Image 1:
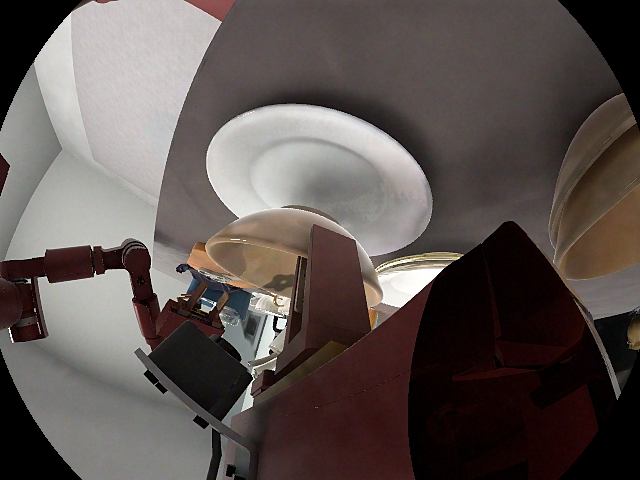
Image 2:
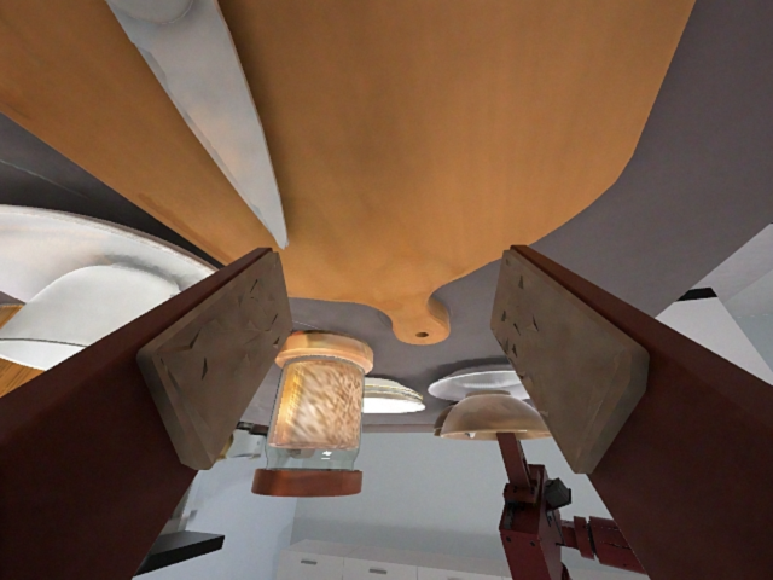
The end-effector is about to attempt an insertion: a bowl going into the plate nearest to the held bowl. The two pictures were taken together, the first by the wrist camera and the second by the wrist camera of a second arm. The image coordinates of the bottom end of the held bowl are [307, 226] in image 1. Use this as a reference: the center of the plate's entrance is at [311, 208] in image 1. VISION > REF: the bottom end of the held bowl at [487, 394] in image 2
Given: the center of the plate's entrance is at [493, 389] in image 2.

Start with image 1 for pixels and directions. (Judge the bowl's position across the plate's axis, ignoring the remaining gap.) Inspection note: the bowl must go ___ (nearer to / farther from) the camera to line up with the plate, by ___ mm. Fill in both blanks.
Nearer to, 15 mm
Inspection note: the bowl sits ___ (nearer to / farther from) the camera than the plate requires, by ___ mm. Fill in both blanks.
Farther from, 15 mm
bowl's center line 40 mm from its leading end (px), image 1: [293, 272]
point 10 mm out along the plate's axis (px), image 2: [494, 397]
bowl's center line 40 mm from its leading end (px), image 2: [493, 428]
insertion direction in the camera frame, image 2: [0.02, -0.84, 0.54]
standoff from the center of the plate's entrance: 8 mm
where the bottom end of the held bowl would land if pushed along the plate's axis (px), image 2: [486, 388]
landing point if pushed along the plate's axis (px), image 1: [310, 217]
